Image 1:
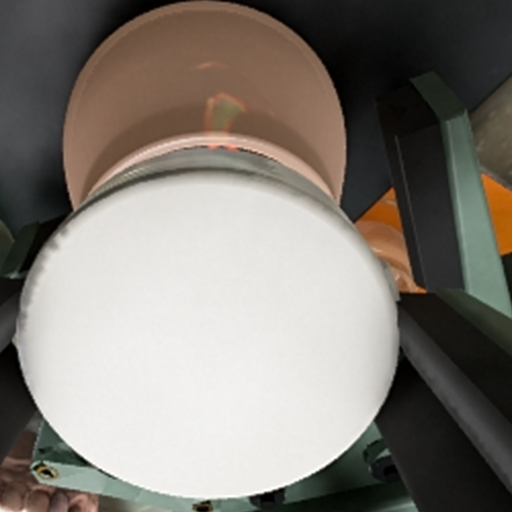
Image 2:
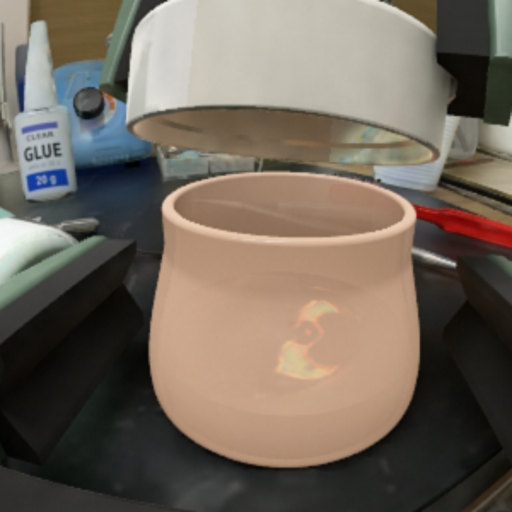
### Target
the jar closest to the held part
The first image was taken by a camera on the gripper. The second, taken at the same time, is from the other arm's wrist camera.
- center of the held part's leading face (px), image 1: (209, 309)
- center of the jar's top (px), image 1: (210, 258)
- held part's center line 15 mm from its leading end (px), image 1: (207, 353)
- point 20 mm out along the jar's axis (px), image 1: (213, 335)
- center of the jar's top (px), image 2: (289, 196)
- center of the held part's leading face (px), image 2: (282, 144)
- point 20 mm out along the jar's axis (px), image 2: (293, 94)
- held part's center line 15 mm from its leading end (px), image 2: (290, 68)
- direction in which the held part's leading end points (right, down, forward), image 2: [-0.09, 0.97, 0.21]
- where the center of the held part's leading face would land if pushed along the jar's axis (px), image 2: (281, 199)
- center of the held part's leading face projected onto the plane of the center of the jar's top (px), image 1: (208, 271)
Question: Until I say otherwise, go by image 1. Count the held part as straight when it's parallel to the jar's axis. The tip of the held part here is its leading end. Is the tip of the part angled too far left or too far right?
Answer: Too far right
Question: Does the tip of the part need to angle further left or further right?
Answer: Further left
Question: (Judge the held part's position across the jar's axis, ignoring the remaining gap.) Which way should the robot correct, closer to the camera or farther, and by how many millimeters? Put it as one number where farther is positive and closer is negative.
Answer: -3 mm
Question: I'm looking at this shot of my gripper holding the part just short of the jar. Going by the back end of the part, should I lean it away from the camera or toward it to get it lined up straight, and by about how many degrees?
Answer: Away from the camera, 16°
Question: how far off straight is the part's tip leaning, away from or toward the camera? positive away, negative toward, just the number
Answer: +16°
